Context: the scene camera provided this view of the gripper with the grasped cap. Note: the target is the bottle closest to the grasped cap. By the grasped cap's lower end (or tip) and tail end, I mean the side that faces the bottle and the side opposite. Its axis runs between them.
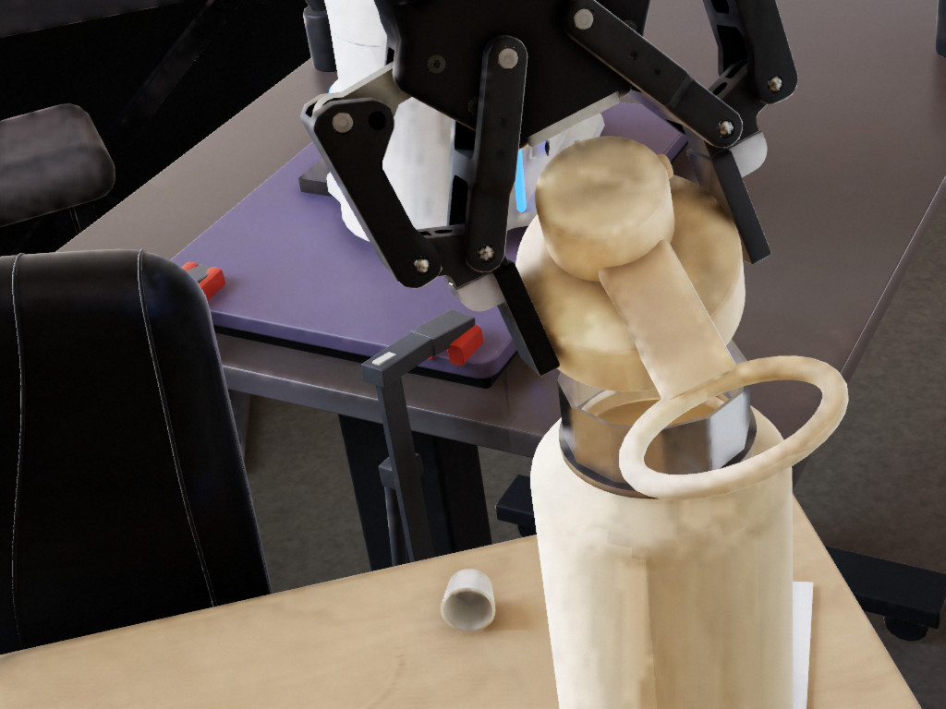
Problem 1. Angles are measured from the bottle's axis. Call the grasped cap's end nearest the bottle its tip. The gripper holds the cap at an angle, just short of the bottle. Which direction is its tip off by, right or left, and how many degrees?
Right, 4 degrees
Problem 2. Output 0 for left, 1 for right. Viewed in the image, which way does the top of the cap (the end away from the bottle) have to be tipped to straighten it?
1
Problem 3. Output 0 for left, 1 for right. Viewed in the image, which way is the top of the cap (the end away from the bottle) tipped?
0
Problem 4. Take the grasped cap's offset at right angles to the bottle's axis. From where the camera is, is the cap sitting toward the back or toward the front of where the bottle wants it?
front
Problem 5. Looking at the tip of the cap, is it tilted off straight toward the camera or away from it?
Away
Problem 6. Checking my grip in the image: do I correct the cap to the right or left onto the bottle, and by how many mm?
Right, 4 mm
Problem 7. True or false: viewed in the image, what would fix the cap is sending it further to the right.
True
